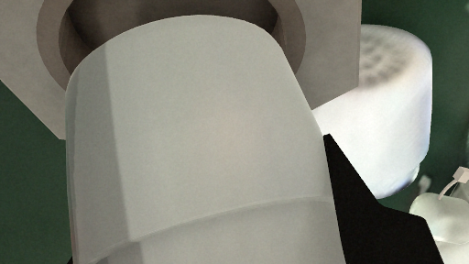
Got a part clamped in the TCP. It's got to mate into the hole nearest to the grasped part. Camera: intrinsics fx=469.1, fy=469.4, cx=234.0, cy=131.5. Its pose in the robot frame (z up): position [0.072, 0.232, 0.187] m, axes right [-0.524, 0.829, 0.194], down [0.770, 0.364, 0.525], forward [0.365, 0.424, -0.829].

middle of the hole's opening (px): (175, 56)
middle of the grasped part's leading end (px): (176, 75)
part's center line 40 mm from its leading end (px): (213, 229)
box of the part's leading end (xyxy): [70, 9, 273, 122]
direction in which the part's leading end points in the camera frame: [-0.26, -0.89, 0.37]
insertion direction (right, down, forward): [-0.07, -0.84, 0.54]
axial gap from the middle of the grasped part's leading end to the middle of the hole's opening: 6 mm
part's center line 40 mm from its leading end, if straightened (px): (176, 225)
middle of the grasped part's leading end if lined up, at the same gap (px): (176, 75)
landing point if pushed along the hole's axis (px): (176, 57)

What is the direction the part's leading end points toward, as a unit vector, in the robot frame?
[-0.42, -0.38, -0.82]

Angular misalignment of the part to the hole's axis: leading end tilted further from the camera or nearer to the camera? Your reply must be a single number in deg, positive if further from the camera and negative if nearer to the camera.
-9

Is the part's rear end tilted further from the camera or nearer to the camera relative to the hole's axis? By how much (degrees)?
further, 9 degrees

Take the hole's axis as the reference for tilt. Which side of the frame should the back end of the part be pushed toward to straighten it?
Left

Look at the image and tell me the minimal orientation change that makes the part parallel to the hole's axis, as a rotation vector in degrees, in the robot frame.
[14, -3, -6]

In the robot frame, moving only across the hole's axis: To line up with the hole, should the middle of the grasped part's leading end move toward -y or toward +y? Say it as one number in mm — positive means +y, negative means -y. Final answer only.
0

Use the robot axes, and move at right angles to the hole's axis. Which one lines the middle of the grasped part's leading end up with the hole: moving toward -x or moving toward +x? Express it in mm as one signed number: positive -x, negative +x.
0
